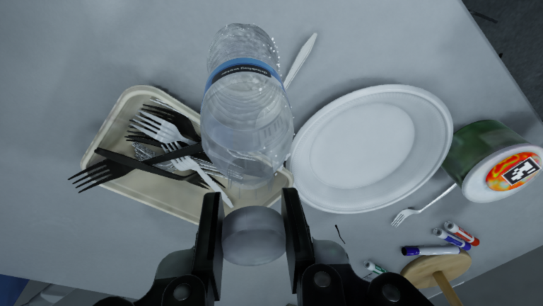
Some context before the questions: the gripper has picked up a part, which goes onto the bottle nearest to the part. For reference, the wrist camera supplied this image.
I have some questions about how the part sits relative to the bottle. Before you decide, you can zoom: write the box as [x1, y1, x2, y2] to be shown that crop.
[200, 150, 330, 280]
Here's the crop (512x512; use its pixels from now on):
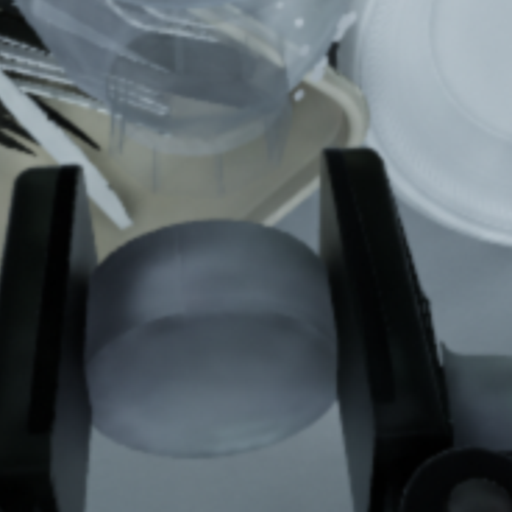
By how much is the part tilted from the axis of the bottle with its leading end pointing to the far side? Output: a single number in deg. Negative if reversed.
0
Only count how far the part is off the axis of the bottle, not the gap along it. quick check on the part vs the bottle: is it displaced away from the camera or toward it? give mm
away from the camera, 5 mm
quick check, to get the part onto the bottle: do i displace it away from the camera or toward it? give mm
toward the camera, 5 mm
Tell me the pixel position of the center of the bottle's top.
(199, 137)
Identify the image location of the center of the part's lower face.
(207, 298)
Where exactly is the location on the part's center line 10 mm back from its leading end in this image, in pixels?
(212, 375)
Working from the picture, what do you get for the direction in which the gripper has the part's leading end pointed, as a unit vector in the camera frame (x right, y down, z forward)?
[-0.11, -0.63, 0.77]
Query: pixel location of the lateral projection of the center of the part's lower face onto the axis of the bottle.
(208, 269)
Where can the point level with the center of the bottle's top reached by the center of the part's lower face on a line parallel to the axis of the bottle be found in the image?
(199, 166)
